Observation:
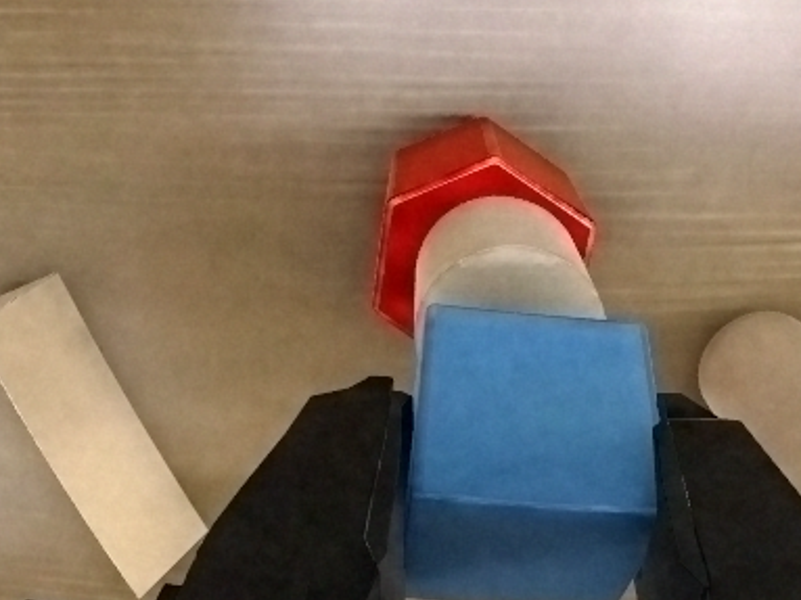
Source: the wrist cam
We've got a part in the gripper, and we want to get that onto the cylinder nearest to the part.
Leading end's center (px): [522, 376]
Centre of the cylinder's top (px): [510, 337]
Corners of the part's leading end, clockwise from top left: [425, 298], [650, 320], [603, 439], [409, 421]
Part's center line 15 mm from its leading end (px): [522, 468]
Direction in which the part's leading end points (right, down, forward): [0.00, -0.58, 0.81]
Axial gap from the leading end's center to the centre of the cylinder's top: 14.3 mm
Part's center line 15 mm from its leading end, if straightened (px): [532, 428]
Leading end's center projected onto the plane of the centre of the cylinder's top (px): [514, 335]
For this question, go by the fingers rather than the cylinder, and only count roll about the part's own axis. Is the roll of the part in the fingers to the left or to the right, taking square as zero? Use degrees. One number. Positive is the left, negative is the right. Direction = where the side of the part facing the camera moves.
-7
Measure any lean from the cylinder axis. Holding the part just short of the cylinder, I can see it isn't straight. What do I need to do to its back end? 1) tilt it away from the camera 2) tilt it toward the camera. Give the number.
2
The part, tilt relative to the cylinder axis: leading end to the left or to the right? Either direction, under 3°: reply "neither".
Right
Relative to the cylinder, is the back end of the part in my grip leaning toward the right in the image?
No
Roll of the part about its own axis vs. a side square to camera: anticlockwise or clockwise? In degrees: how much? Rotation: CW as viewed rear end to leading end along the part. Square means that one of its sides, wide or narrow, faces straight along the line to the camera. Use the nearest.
Clockwise, 9°
